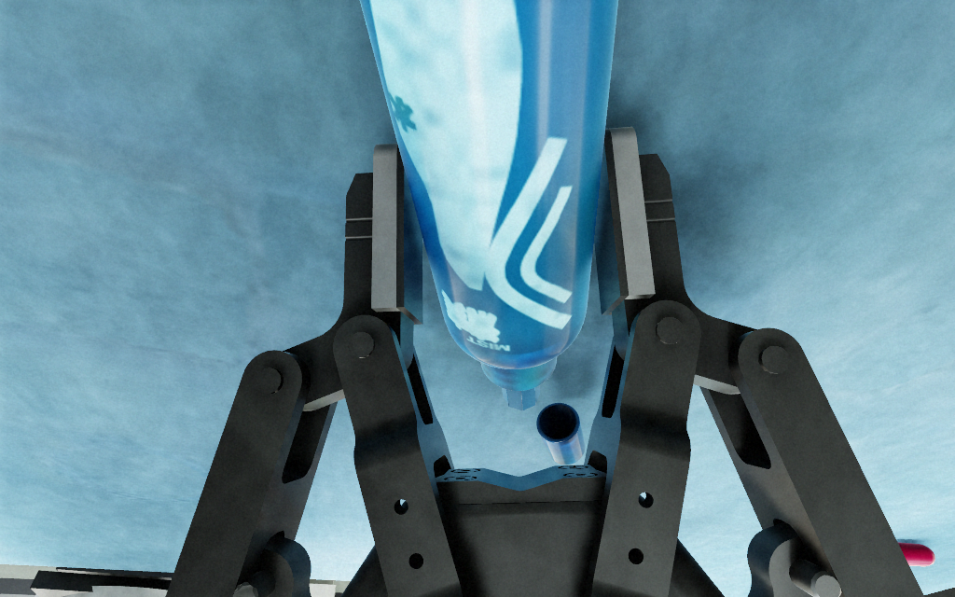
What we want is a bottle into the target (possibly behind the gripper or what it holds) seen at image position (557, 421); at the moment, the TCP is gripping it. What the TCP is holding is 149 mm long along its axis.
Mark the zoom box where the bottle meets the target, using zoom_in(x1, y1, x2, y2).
zoom_in(410, 290, 630, 510)
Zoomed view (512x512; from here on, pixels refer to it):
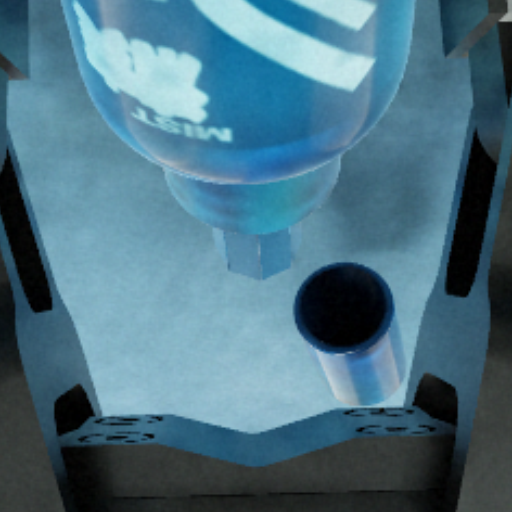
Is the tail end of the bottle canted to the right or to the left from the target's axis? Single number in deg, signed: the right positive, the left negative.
9
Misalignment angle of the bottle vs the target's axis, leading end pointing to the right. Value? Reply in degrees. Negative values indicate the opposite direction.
-9
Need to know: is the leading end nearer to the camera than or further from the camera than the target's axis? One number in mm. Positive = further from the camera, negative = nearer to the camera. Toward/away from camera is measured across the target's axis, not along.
-1
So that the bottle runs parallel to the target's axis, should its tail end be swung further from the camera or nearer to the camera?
Further
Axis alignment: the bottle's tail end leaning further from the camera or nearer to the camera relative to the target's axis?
Nearer
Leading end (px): (258, 241)
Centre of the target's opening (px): (342, 305)
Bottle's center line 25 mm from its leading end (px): (251, 154)
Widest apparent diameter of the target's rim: 86 px
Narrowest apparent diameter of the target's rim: 78 px
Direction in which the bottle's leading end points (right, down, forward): [0.11, 0.63, 0.77]
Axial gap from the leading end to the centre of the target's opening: 31 mm
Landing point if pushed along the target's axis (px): (293, 327)
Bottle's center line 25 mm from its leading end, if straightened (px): (222, 154)
